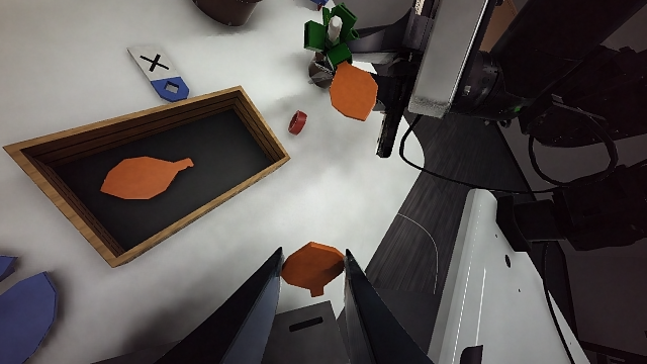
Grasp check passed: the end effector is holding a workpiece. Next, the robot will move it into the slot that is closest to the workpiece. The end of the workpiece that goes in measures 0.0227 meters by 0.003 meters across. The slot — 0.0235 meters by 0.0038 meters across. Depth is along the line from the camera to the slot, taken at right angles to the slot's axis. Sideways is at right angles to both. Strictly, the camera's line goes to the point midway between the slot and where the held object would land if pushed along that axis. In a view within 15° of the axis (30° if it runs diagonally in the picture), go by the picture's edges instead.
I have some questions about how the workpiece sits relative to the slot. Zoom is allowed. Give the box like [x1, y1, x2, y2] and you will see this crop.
[220, 194, 390, 364]
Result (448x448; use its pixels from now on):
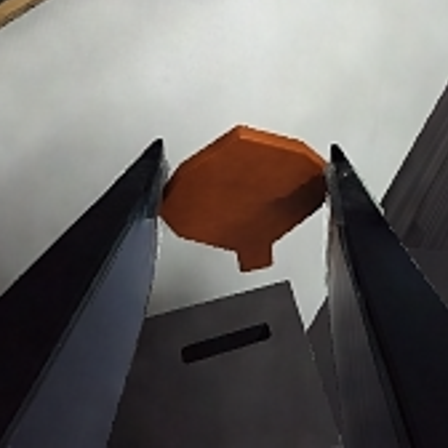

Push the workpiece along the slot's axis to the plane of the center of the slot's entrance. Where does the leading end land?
(234, 317)

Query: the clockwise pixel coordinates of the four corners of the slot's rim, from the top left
(180, 347), (267, 322), (271, 338), (183, 365)

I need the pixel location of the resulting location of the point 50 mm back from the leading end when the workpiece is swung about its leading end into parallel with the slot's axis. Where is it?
(309, 129)

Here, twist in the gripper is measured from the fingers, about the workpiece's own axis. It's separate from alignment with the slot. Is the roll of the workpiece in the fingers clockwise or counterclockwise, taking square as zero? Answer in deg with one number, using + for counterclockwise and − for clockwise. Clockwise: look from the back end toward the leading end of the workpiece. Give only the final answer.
12

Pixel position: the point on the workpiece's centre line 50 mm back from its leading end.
(241, 155)

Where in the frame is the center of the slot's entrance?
(227, 342)

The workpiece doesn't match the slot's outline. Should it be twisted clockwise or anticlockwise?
anticlockwise

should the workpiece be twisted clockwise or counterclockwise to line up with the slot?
counterclockwise

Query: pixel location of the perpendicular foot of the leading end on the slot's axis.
(248, 290)

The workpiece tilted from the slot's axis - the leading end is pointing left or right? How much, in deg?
right, 10°

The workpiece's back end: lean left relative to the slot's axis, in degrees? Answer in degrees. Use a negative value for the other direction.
10

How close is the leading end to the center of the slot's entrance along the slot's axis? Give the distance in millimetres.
29.1 mm

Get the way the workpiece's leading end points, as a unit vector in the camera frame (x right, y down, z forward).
[0.03, 0.75, 0.66]

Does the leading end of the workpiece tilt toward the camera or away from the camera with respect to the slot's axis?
away

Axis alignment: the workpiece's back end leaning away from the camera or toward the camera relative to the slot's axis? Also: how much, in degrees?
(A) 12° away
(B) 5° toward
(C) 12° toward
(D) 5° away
C

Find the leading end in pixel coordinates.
(256, 263)

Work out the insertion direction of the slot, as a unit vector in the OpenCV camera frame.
[-0.21, 0.80, 0.55]

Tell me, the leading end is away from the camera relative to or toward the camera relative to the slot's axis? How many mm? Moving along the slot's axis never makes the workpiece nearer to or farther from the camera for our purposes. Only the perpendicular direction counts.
away, 6.2 mm

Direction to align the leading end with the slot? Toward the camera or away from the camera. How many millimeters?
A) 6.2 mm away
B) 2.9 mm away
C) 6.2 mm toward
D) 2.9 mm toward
C

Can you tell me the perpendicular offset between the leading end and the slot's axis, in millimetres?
6.2 mm
